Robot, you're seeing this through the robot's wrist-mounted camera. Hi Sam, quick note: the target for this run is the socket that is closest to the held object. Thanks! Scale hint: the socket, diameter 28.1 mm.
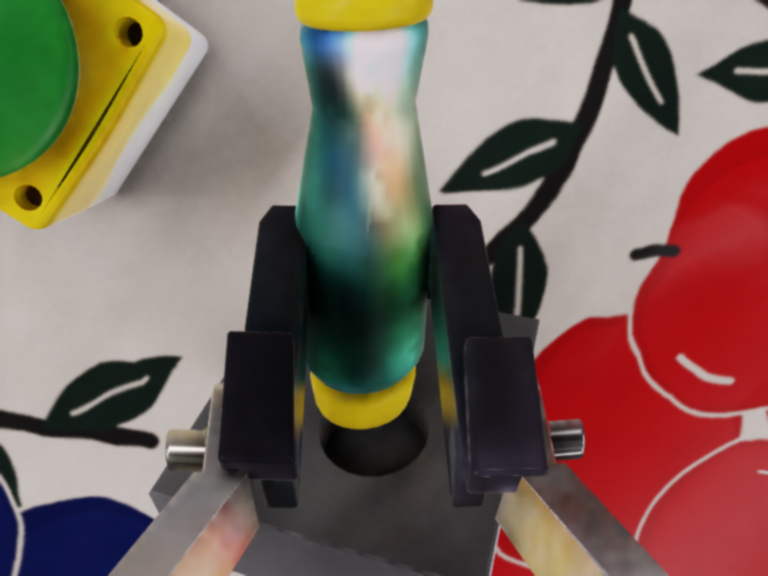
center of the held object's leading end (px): x=363, y=399
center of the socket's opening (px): x=374, y=427
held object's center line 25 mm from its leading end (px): x=358, y=315
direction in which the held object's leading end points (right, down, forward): [0.03, 0.84, 0.54]
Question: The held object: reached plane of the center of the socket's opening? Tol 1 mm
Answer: no
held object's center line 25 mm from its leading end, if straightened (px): x=356, y=327
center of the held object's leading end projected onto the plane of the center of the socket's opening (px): x=365, y=421
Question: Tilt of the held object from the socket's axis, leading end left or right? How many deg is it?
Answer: 1° left
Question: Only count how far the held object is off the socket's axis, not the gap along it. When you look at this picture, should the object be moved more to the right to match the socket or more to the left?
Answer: right
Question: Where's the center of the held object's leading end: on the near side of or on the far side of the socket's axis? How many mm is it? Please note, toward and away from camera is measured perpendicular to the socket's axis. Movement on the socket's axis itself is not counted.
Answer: 2 mm to the far side
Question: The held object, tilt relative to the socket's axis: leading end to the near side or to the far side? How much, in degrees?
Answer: 9° to the near side
